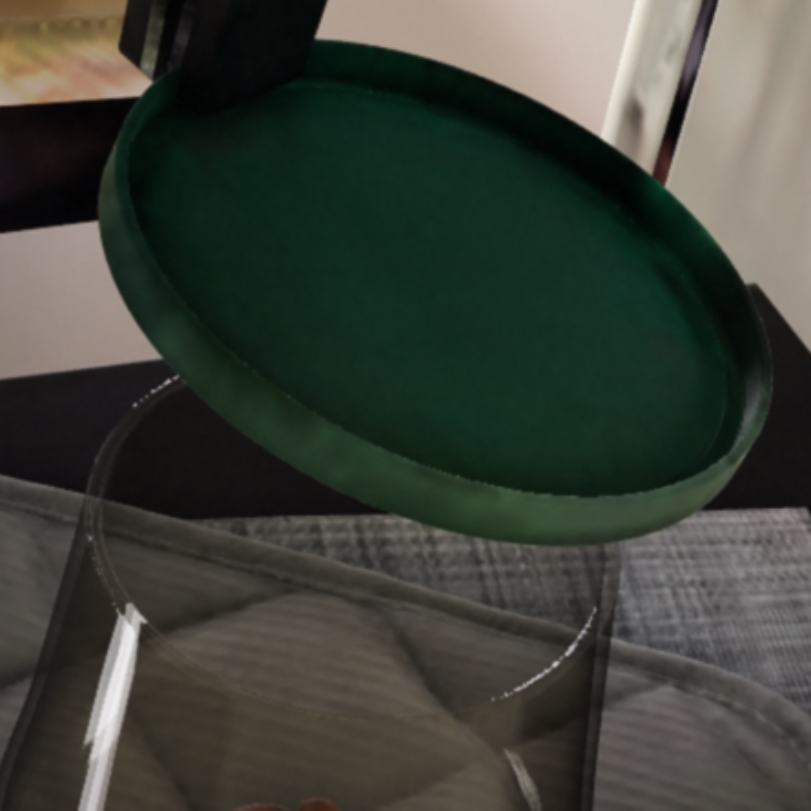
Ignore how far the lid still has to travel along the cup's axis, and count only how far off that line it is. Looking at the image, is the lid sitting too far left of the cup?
No
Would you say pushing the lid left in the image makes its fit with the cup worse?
No
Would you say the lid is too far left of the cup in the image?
No
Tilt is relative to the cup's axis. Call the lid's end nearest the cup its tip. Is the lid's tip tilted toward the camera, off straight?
Yes.
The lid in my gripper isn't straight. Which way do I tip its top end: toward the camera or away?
Toward the camera.
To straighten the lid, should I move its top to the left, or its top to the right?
Top to the left
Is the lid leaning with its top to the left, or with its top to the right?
Top to the right
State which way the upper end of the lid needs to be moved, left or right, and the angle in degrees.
Left, 13 degrees
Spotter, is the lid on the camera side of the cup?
No
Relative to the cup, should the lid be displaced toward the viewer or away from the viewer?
Toward the viewer
